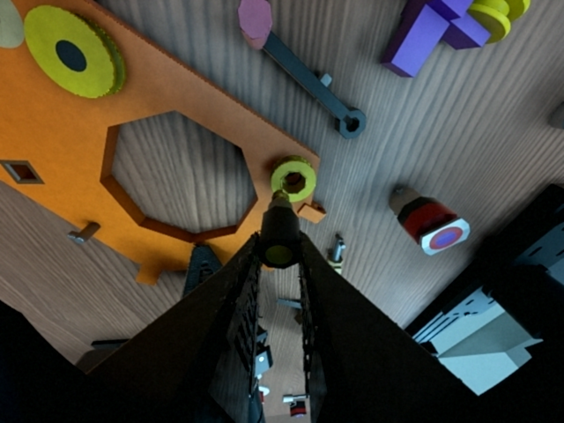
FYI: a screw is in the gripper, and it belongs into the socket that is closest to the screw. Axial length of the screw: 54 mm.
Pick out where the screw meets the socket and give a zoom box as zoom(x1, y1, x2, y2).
zoom(220, 140, 320, 240)
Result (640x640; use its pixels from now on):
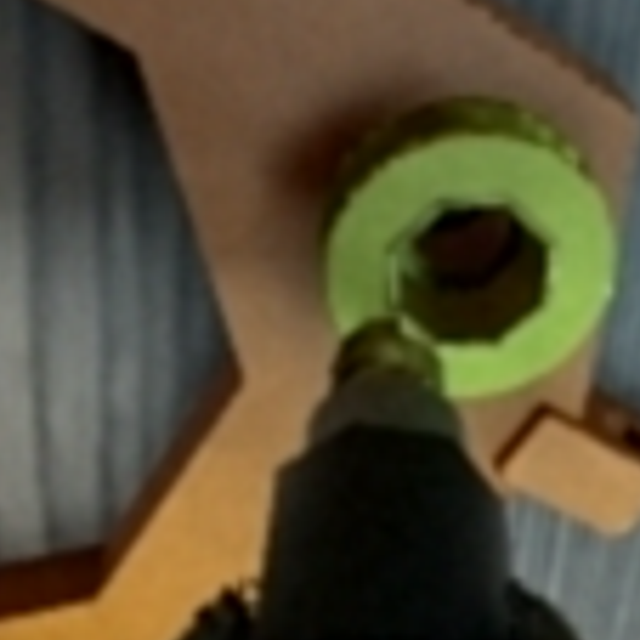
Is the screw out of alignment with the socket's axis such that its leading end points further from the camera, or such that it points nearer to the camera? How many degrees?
2.0 degrees further
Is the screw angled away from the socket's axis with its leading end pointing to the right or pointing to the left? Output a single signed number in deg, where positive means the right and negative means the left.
+5.5
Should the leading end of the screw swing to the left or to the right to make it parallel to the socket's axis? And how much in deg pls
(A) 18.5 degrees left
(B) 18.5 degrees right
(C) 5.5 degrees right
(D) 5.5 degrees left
D
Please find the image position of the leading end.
(388, 359)
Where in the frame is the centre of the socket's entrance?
(471, 277)
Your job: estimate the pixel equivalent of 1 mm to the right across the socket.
8.7
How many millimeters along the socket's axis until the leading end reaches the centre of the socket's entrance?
12 mm
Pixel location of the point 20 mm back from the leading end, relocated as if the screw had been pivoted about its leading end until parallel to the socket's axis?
(406, 470)
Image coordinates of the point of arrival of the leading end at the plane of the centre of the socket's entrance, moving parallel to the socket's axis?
(378, 302)
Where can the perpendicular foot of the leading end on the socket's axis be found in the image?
(487, 331)
